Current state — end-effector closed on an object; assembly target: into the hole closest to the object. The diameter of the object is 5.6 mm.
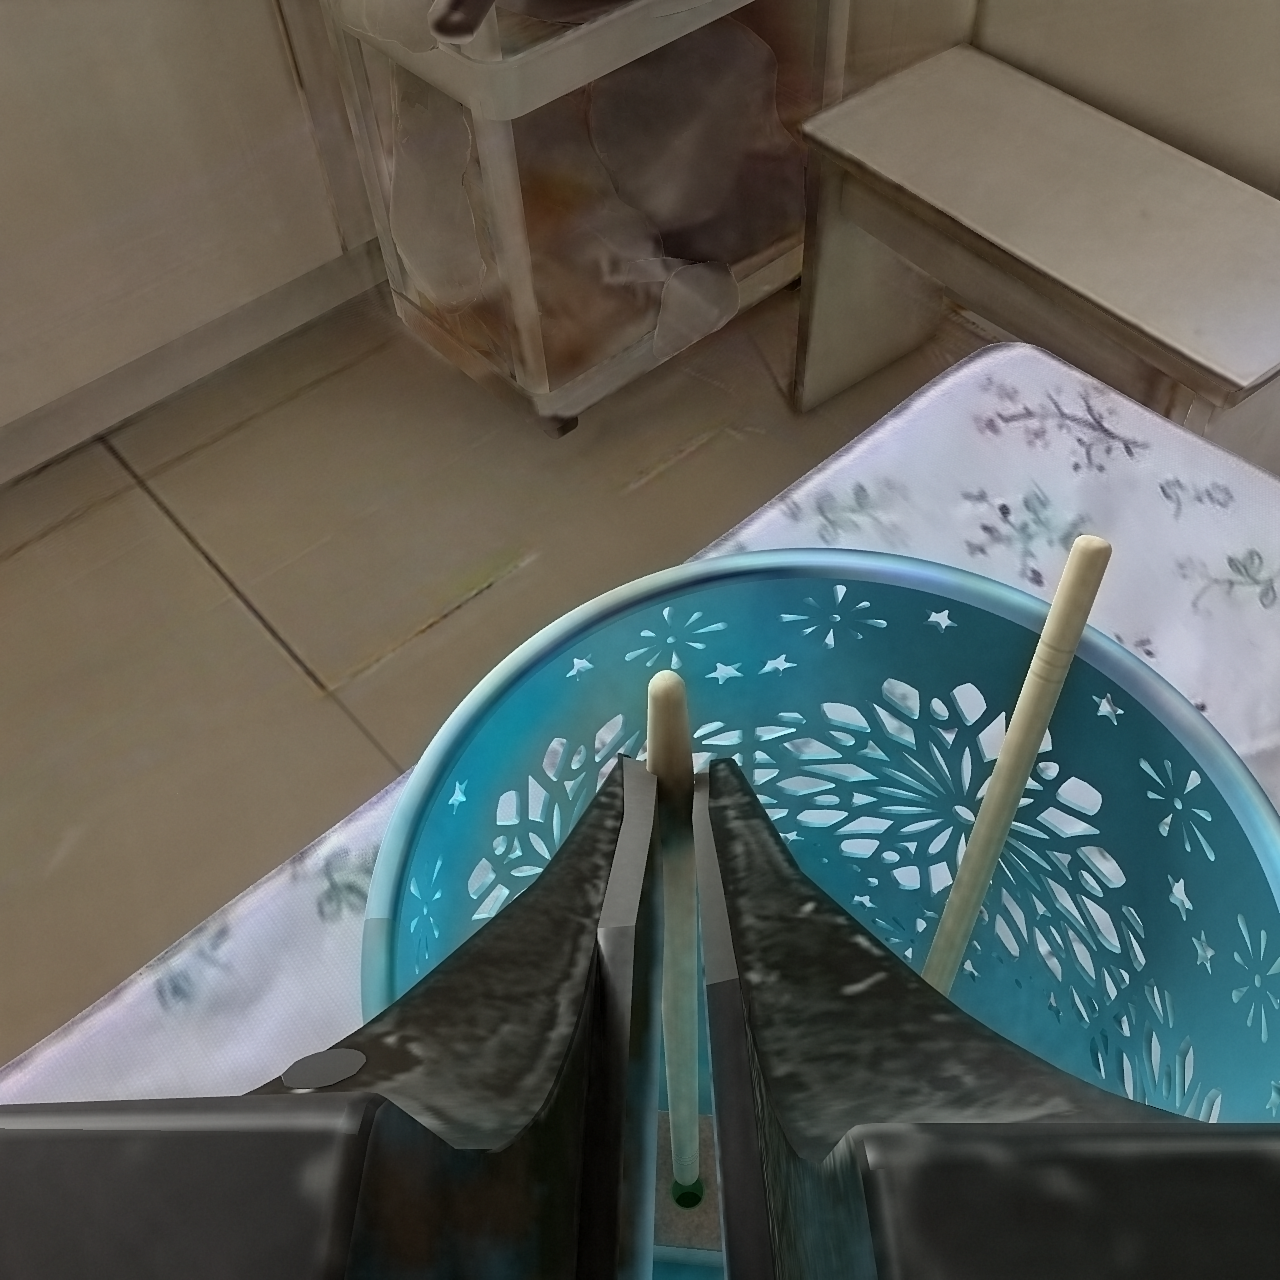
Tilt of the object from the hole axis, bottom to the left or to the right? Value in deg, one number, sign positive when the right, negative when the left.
-1
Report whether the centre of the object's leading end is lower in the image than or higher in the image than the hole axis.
higher
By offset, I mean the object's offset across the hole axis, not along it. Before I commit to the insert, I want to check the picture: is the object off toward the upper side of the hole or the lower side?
It's off toward the upper side in the picture.
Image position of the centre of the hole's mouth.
[687, 1191]
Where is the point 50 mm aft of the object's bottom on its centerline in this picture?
[683, 1105]
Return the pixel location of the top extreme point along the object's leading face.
[685, 1160]
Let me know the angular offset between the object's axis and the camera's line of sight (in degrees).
14°
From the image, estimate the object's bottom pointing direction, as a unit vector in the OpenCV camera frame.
[0.04, 0.60, 0.80]
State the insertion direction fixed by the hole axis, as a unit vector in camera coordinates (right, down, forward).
[0.06, 0.60, 0.79]
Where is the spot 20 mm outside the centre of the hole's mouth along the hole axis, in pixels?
[685, 1167]
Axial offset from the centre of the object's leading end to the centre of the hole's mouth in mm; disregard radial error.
Unclear when looking along the axis: roughly 0 to 13 mm. A look from the side would settle it.
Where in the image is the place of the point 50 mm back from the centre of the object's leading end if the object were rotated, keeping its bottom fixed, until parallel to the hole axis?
[679, 1106]
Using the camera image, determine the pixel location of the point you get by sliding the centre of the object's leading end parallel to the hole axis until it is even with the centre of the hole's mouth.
[686, 1174]
